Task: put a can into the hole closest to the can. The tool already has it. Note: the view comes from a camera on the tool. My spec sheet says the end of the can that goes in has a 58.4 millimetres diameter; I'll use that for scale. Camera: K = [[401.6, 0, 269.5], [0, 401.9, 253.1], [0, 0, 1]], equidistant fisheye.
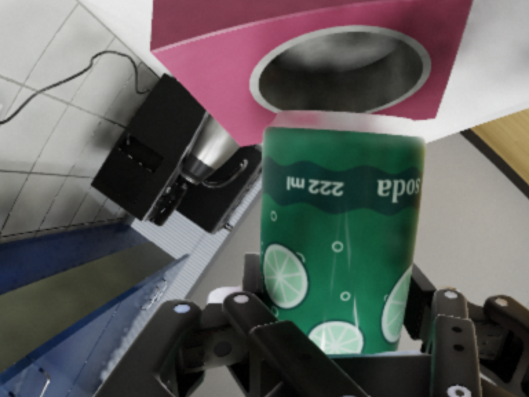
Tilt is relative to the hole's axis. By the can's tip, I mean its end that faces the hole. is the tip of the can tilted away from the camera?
no
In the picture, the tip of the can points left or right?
right
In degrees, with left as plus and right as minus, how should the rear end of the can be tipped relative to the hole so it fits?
-12°
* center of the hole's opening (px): (341, 81)
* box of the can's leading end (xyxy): [277, 109, 414, 119]
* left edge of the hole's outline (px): (261, 95)
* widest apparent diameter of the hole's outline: 165 px
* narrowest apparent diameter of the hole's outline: 82 px
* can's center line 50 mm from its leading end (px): (337, 248)
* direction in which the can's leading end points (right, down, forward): [0.03, -0.95, -0.32]
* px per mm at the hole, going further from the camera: 1.3
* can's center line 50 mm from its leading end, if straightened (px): (365, 253)
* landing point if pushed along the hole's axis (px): (339, 80)
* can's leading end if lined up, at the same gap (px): (347, 114)
